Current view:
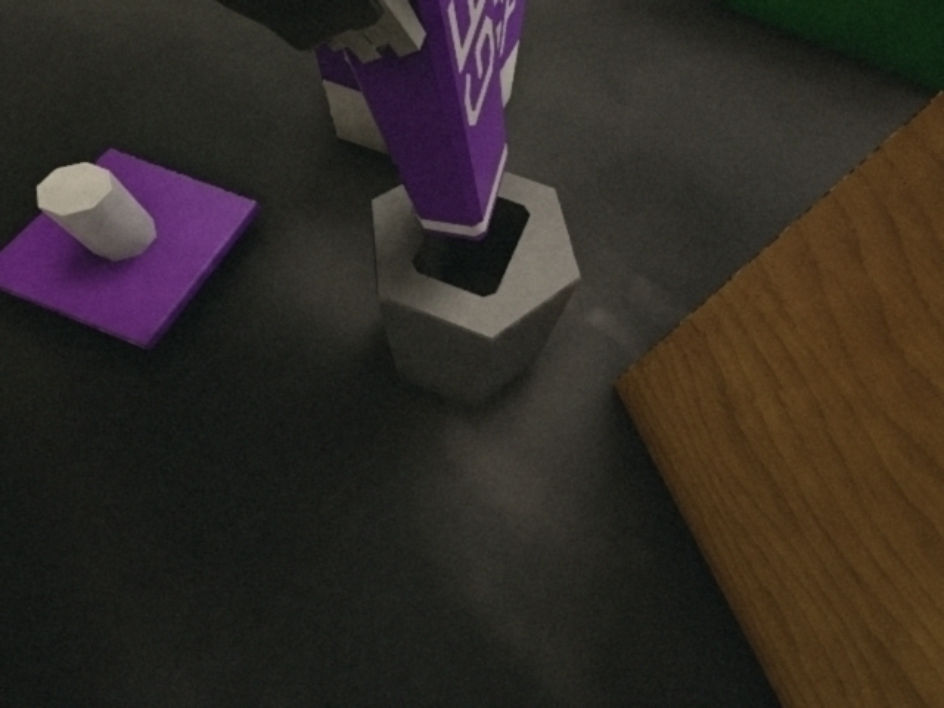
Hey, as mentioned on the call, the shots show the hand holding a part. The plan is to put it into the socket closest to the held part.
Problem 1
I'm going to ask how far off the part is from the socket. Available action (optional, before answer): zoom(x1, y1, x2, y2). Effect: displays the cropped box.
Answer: zoom(230, 0, 670, 440)
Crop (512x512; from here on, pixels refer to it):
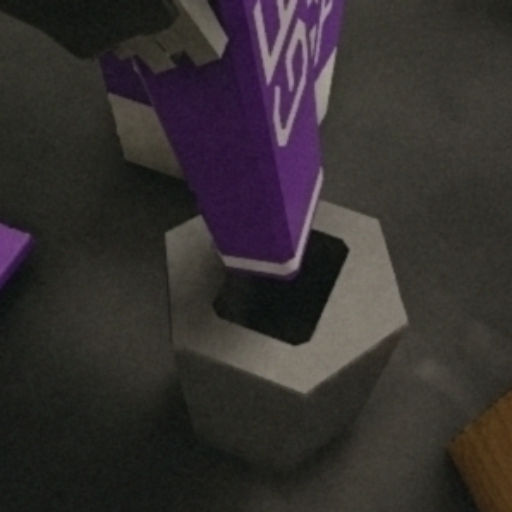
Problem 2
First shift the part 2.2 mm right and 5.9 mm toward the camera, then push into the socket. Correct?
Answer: Not yet. Tilt the part's top 11.6° right and 7.6° away from the camera, pivoting on its leading end. Roll it 6.5° clockwise, as seen from its top. Then make that move, and push it straight in.
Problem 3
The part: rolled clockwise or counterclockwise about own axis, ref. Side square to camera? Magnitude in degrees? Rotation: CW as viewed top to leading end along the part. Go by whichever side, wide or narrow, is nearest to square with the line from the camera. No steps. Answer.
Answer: Clockwise, 26.8°
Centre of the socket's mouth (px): (283, 276)
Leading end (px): (274, 229)
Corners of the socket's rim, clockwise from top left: (263, 211), (353, 243), (305, 350), (206, 313)
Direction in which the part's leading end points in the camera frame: [0.14, 0.28, 0.95]
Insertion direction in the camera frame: [-0.07, 0.39, 0.92]
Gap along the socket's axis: 4.6 mm
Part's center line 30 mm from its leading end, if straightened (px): (289, 35)
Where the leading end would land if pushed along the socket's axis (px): (273, 248)
